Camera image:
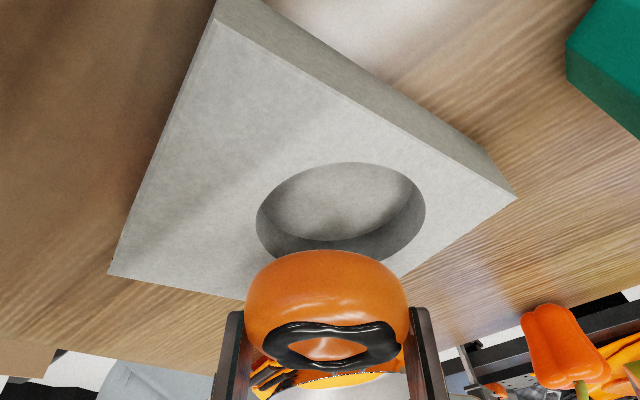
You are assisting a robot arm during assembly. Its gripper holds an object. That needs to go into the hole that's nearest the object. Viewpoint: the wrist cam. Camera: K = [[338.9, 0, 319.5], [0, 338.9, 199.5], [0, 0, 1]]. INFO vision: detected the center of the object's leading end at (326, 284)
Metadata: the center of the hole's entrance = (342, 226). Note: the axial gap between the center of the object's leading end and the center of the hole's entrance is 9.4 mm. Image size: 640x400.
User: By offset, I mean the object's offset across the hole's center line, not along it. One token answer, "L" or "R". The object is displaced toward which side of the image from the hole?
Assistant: L
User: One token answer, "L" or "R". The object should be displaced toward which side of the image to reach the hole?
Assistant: R
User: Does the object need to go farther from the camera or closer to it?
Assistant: Closer to the camera, by 23.6 mm.
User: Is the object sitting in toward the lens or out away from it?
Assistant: out
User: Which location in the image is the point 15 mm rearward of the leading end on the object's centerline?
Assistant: (326, 321)
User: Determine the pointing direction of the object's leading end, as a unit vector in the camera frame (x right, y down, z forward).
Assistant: [-0.01, -0.75, 0.66]
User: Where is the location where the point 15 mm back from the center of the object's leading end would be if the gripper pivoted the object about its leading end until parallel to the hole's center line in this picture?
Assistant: (330, 321)
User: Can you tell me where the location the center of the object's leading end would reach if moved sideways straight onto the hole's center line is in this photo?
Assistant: (346, 247)
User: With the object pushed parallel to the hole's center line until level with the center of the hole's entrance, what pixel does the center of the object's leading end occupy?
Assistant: (323, 264)
